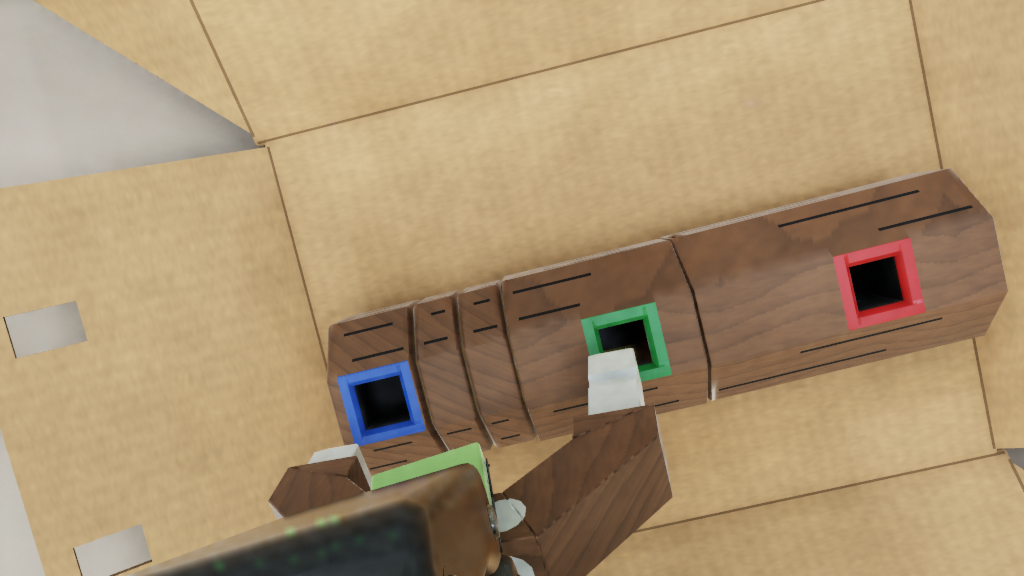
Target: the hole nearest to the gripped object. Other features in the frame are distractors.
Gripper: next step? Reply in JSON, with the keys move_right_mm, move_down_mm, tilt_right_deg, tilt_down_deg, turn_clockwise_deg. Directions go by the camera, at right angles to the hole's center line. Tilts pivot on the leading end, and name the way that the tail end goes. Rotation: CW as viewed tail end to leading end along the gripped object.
{"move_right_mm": 4.0, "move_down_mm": -3.4, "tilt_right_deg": 3, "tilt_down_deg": -18, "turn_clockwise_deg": 0}
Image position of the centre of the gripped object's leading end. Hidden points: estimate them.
(614, 365)
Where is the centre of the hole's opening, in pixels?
(626, 347)
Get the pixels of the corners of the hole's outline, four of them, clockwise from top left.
(595, 328), (645, 316), (656, 365), (607, 377)
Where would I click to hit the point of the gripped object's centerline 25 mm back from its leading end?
(618, 417)
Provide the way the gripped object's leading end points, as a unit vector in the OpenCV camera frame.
[0.10, -0.39, 0.91]
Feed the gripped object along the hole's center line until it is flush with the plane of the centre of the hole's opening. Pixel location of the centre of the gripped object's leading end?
(611, 359)
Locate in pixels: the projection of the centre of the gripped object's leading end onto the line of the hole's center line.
(630, 352)
